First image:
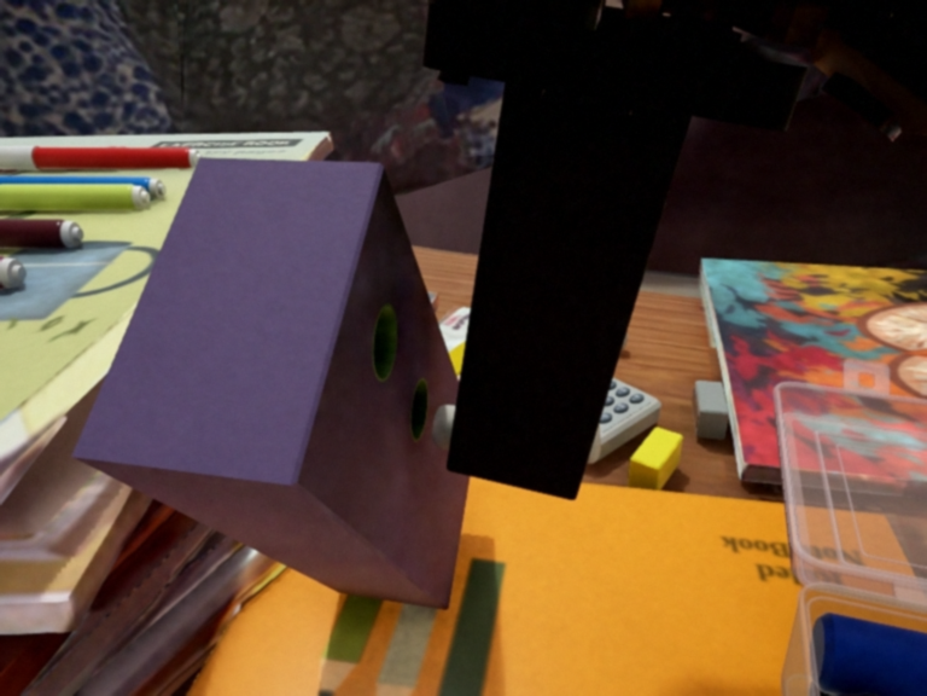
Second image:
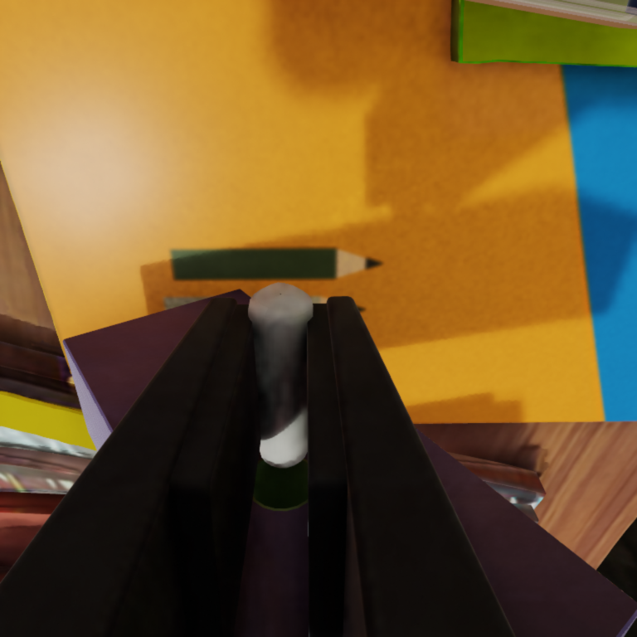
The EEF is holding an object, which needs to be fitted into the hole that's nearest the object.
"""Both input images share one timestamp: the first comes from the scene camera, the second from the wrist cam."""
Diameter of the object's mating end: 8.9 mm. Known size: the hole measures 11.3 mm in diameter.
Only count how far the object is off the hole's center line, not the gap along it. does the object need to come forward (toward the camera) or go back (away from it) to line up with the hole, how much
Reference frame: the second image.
forward, 3.4 mm
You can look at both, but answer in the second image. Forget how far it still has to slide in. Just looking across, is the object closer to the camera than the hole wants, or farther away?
farther away
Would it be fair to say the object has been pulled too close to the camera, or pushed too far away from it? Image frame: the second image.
pushed
